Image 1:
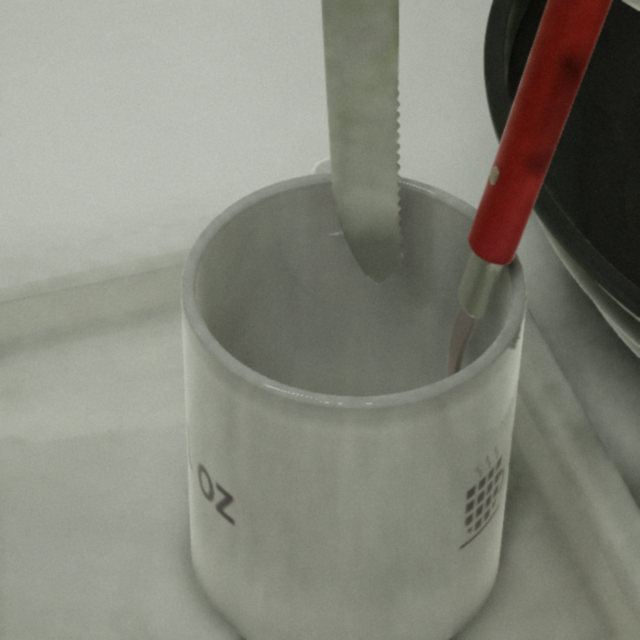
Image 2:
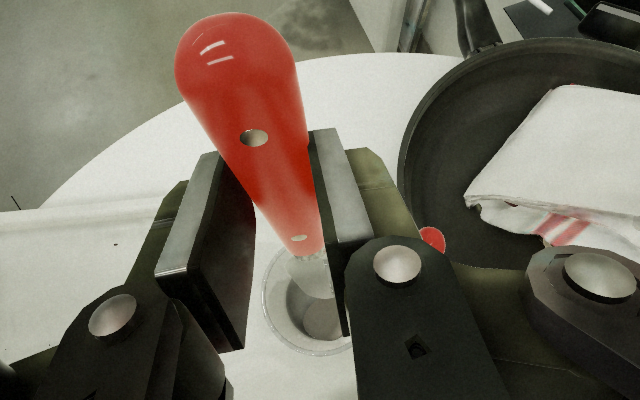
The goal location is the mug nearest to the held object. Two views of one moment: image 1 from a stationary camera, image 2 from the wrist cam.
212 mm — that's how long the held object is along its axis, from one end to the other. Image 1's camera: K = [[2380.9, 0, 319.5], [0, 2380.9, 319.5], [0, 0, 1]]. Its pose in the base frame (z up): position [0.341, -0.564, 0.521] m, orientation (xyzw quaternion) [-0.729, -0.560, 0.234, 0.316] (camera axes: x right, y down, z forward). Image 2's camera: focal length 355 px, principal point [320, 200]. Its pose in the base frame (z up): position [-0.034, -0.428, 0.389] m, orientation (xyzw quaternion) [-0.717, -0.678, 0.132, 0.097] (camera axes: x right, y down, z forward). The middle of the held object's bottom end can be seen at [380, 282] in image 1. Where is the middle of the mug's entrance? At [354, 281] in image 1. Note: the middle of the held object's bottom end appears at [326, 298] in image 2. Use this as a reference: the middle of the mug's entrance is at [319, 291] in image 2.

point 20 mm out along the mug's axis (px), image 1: [356, 217]
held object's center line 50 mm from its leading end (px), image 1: [374, 102]
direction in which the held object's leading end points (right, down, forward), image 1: [0.04, 0.78, 0.62]
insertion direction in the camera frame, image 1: [-0.01, 0.72, 0.69]
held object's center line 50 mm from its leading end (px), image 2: [320, 282]
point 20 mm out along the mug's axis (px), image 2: [317, 289]
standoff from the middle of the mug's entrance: 2 mm
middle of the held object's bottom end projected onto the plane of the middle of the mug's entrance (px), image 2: [327, 298]
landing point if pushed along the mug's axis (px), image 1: [379, 290]

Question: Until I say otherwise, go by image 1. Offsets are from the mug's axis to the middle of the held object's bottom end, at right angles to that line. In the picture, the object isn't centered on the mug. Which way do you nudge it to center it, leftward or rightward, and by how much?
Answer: Leftward, 6 mm

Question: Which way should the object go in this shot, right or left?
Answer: It should go left.

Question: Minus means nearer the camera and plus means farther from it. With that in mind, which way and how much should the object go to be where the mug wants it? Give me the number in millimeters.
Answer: +3 mm

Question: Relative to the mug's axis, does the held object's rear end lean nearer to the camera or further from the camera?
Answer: further

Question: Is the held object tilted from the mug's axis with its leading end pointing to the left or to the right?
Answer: right

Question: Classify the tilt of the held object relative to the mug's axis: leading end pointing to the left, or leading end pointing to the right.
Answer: right

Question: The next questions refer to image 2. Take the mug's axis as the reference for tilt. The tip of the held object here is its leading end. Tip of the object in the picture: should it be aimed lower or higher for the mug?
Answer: higher
